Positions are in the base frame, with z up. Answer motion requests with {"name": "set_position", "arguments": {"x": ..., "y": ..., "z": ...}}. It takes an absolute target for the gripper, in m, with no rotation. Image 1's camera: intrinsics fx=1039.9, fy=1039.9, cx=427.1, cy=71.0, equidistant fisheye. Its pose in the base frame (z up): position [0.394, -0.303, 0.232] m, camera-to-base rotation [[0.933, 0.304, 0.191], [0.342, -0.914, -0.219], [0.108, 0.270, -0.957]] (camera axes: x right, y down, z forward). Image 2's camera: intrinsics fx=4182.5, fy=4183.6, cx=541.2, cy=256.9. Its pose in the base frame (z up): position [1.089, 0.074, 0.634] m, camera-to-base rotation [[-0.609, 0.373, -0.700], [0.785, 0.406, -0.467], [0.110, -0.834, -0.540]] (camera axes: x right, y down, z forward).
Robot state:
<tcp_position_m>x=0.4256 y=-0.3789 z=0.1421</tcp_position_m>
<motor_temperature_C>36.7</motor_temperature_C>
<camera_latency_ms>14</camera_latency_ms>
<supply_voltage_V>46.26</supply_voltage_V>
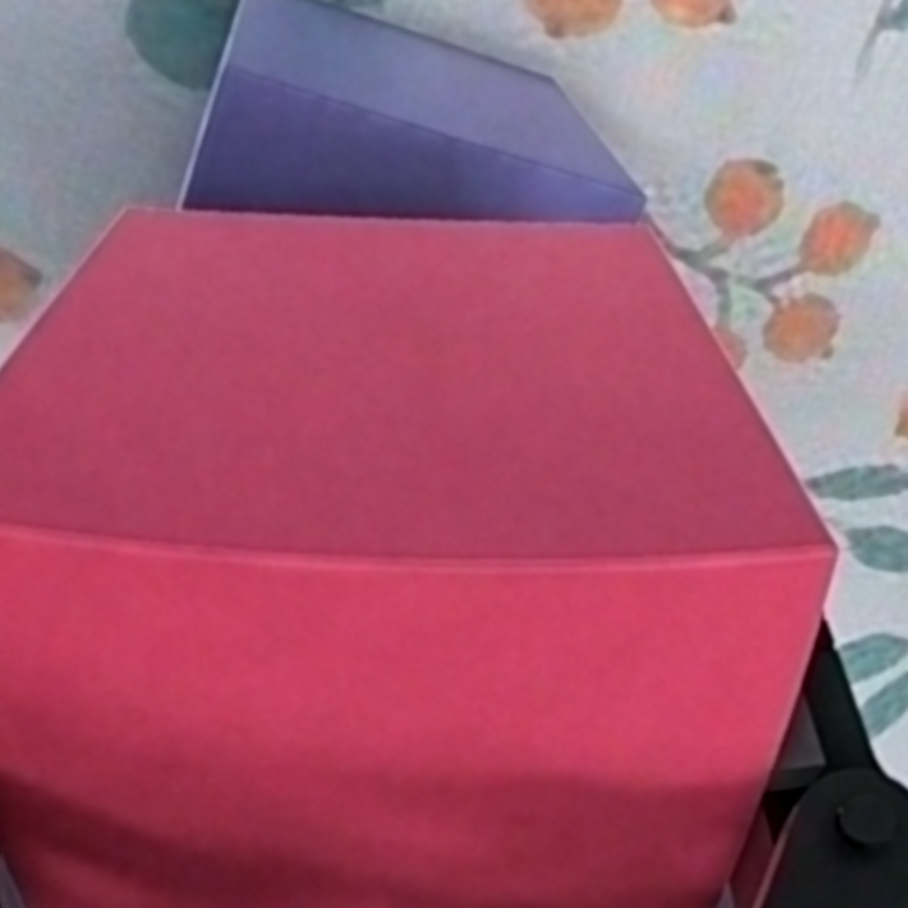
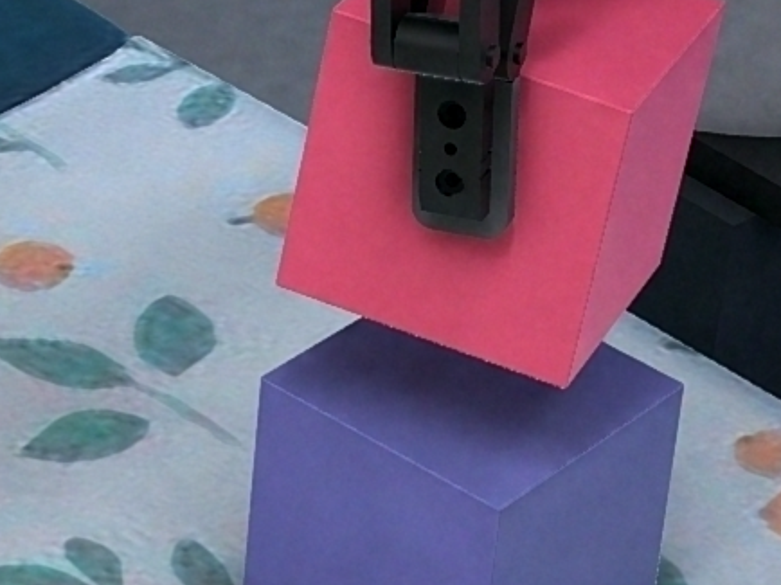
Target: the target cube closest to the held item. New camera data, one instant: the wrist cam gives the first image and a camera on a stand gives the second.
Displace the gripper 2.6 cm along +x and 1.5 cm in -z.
{"name": "set_position", "arguments": {"x": 0.4516, "y": -0.3789, "z": 0.1271}}

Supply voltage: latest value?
46.26 V
